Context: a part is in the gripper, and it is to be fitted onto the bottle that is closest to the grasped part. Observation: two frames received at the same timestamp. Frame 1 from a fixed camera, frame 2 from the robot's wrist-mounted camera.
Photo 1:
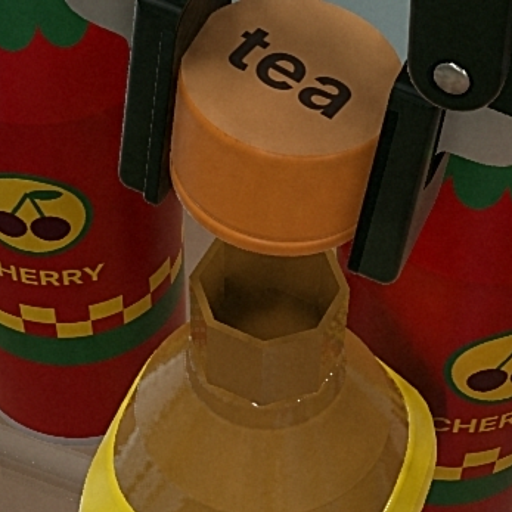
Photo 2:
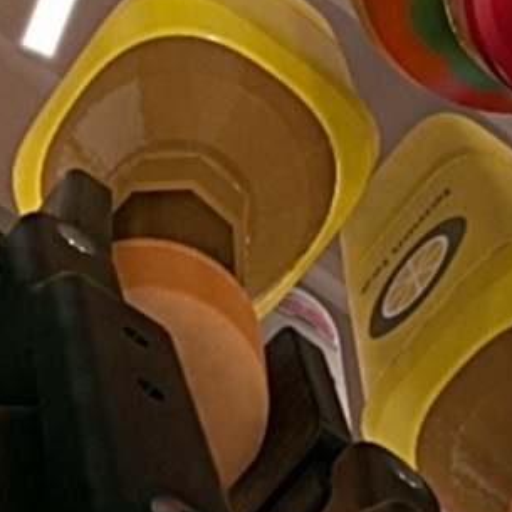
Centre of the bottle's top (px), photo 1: (269, 282)
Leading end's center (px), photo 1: (278, 175)
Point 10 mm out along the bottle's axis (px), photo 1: (271, 244)
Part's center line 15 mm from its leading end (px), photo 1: (289, 102)
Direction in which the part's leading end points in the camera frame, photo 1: [-0.14, 0.59, 0.79]
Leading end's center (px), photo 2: (144, 347)
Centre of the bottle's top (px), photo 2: (165, 256)
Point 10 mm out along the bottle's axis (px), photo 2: (160, 275)
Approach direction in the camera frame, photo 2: [0.12, -0.31, 0.94]
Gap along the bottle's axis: 31 mm
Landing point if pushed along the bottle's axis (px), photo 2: (163, 279)
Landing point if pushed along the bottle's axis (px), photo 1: (272, 301)
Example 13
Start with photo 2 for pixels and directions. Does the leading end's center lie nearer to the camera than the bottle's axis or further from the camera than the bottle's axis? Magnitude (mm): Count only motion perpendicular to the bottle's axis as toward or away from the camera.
4 mm further
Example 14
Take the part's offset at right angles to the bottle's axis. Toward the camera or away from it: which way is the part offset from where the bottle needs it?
Away
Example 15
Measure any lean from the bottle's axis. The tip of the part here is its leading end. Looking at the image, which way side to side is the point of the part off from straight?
Left
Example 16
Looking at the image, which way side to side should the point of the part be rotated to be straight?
Right
